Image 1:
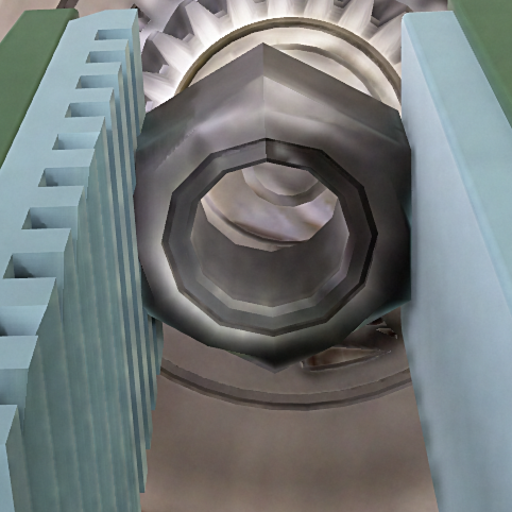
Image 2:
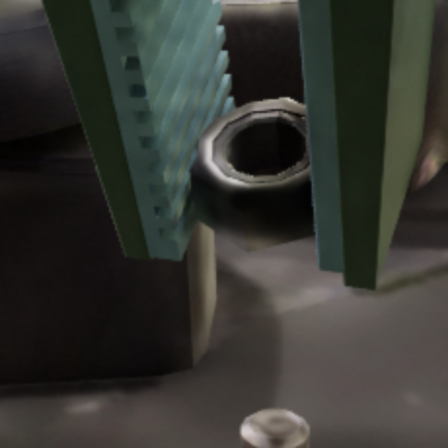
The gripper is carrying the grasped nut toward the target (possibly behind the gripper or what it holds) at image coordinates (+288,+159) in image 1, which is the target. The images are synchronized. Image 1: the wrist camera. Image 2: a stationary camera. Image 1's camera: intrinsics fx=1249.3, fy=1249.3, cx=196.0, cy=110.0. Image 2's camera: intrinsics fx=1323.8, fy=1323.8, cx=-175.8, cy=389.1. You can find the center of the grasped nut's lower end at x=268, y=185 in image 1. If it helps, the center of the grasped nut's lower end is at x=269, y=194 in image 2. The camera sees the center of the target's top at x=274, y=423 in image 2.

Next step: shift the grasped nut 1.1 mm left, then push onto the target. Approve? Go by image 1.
No. That move goes the wrong way. Tilt the grasped nut's tail end 18° up in the image, pivoting on its leading end. Move the grasped nut 1.1 mm right. Then slide it straight on.
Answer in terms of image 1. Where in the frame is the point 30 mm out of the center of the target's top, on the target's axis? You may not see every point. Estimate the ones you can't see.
x=286, y=180
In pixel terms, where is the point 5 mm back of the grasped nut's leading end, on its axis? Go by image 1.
x=269, y=216
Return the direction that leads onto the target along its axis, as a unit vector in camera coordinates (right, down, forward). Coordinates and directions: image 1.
[0.08, -0.01, 1.00]
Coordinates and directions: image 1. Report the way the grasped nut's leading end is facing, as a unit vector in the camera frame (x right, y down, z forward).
[0.05, -0.32, 0.95]
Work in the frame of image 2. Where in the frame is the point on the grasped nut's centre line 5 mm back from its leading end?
x=267, y=165
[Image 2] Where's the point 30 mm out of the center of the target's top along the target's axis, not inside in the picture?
x=278, y=234
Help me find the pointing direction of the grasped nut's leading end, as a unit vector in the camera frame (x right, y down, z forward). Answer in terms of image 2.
[0.31, 0.59, 0.74]
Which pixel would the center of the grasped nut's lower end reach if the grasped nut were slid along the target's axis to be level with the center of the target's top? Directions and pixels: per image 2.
x=266, y=421
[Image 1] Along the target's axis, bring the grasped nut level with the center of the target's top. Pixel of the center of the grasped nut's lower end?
x=275, y=159
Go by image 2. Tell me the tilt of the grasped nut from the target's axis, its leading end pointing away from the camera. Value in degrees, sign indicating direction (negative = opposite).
18
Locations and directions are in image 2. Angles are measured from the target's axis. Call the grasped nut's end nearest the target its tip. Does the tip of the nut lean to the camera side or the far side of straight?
It leans to the far side, by 18°.
